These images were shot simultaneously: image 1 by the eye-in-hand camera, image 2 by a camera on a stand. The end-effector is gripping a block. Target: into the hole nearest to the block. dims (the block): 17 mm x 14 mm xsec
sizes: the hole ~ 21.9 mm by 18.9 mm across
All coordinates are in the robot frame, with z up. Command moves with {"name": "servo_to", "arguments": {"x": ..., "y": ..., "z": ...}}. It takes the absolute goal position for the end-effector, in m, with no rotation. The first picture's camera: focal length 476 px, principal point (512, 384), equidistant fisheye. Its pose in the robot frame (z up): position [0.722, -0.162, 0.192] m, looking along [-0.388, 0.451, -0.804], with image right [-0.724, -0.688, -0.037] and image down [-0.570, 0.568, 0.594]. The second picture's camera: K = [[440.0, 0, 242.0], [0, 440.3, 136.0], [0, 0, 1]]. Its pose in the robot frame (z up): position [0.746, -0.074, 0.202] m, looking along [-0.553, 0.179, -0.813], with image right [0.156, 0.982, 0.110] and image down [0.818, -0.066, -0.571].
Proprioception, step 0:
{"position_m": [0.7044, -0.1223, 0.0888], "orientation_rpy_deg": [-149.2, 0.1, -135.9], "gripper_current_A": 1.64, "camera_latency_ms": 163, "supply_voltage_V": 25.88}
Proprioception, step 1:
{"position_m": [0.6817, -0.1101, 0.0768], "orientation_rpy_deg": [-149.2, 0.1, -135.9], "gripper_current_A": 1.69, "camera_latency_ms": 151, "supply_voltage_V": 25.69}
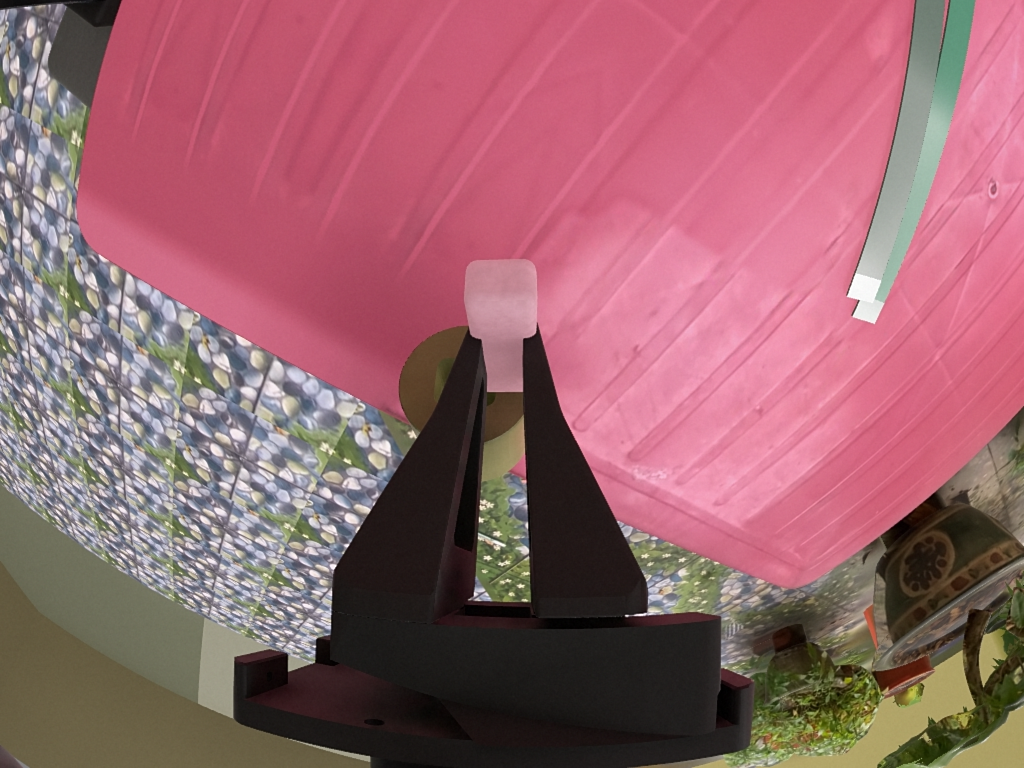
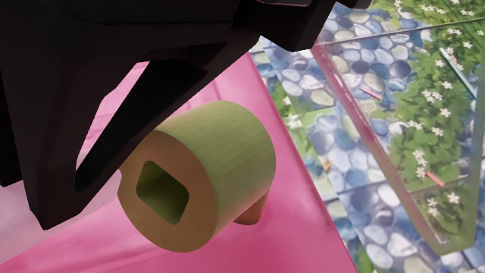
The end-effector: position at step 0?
[0.7044, -0.1223, 0.0888]
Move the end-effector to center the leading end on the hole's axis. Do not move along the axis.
{"name": "servo_to", "arguments": {"x": 0.6943, "y": -0.1014, "z": 0.0725}}
